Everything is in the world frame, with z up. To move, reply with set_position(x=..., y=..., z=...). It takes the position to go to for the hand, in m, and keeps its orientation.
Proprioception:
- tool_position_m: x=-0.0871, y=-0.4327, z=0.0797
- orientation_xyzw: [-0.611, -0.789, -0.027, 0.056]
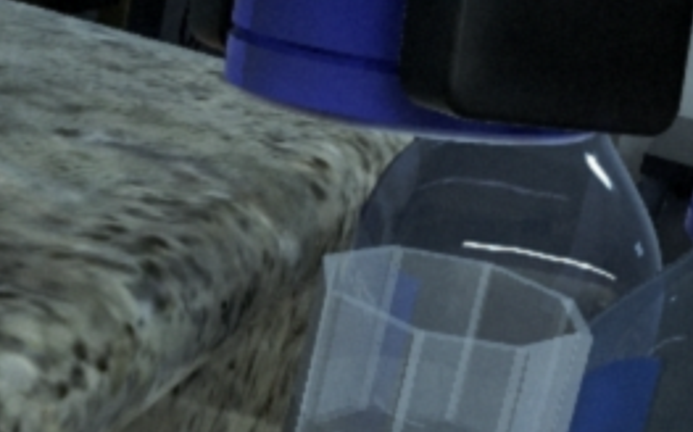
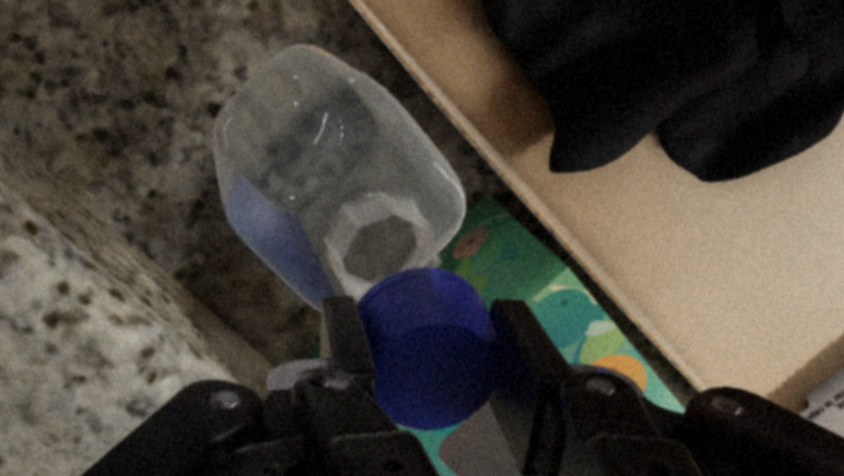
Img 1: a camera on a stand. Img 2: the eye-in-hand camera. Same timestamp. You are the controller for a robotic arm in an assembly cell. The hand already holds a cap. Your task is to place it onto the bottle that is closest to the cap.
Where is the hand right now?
x=-0.0871, y=-0.4327, z=0.0797
